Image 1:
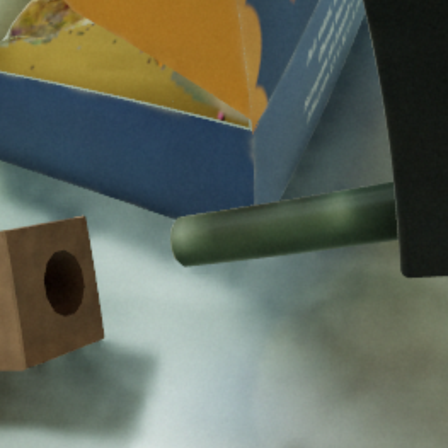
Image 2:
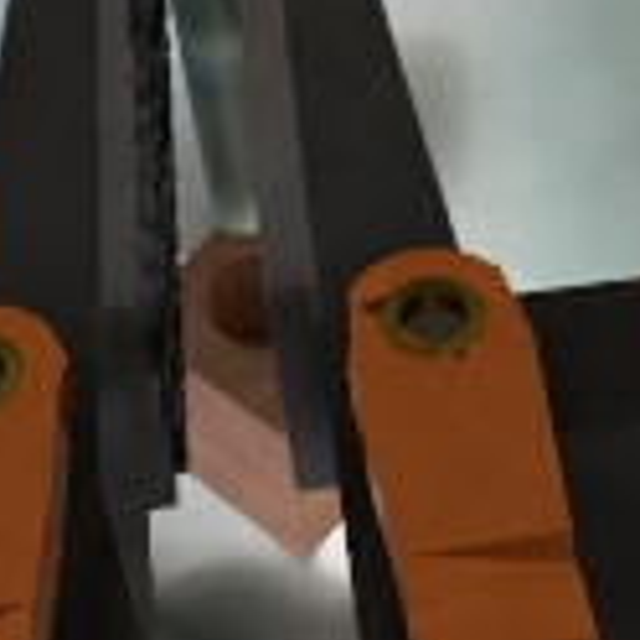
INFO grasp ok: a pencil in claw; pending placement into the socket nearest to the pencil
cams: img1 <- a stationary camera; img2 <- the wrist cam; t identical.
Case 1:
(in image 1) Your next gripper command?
Tilt the pencil's back end 4° toward the viewer, pivoting on its leading end. Shift the pencil 4 mm toward the bottom of the picture and 6 mm away from the viewer. Then slide it straight in.
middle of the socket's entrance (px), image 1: (64,283)
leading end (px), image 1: (178,242)
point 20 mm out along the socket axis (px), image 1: (150,272)
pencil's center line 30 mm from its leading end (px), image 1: (350,217)
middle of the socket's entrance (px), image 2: (258,300)
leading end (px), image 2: (248,209)
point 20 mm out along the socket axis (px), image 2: (245,206)
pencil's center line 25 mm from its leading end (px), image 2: (221,50)
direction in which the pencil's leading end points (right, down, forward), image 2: [0.09, 0.69, 0.71]
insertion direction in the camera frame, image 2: [0.06, 0.64, 0.76]
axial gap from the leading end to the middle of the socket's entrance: 30 mm
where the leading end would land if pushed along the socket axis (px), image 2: (267,350)
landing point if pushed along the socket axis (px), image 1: (44,263)
